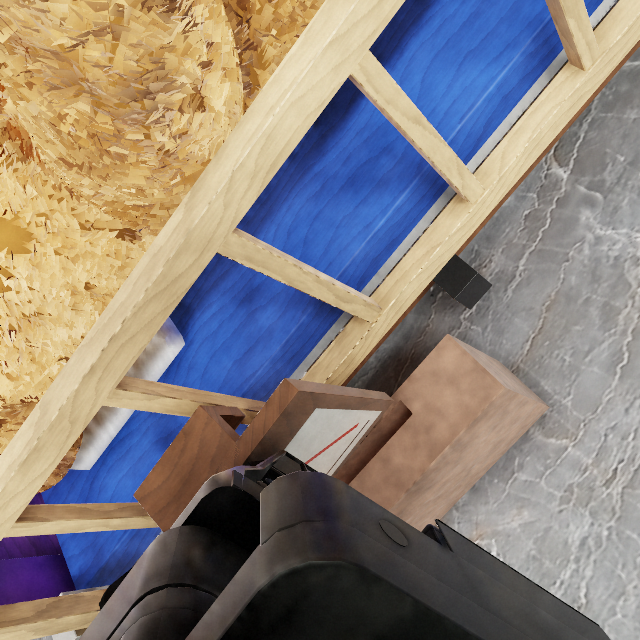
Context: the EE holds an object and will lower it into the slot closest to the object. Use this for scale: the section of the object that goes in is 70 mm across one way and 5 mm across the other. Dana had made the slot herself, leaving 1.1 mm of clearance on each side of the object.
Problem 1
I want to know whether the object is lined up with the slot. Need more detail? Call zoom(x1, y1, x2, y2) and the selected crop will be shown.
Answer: zoom(230, 340, 500, 610)
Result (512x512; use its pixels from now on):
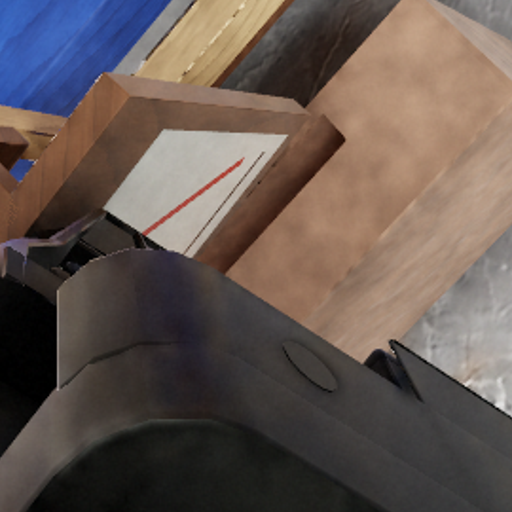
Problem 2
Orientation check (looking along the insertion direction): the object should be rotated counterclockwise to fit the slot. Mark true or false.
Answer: False
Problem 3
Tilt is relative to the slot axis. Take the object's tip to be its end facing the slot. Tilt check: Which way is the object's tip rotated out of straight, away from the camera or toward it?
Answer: The tip is rotated 12° away from the camera.
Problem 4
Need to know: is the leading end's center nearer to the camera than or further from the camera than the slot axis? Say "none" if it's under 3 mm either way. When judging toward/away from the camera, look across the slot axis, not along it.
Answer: none
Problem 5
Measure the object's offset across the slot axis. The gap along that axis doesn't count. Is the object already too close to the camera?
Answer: No
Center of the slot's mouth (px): (215, 258)
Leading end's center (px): (192, 246)
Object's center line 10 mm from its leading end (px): (172, 250)
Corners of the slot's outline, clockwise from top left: (322, 113), (347, 139), (114, 395), (95, 366)
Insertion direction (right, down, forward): [0.56, 0.23, 0.80]
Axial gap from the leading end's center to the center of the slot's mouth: 5.7 mm
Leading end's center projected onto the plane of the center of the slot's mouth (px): (208, 246)
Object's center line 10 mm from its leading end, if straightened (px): (163, 244)
